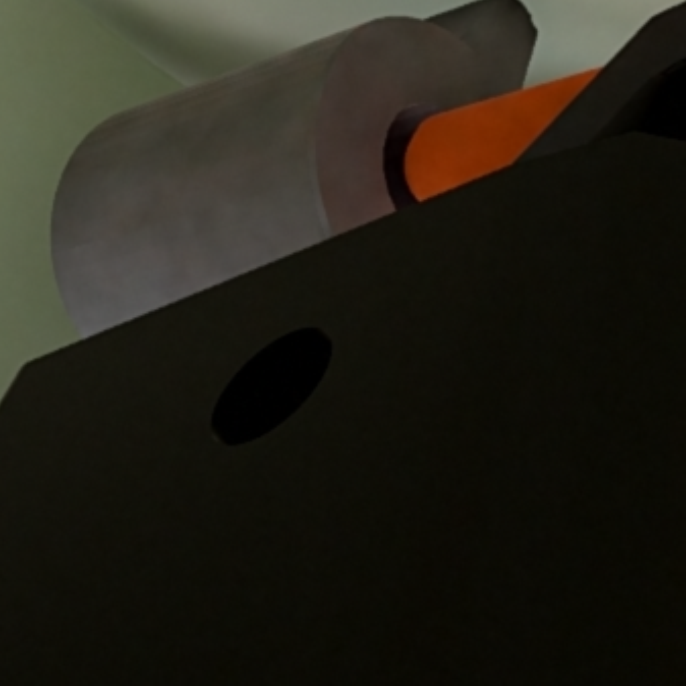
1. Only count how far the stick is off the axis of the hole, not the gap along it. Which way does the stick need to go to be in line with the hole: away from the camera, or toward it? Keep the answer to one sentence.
It needs to go away from the camera.
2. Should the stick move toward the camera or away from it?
away
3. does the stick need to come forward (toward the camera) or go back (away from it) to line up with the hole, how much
back, 2.2 mm
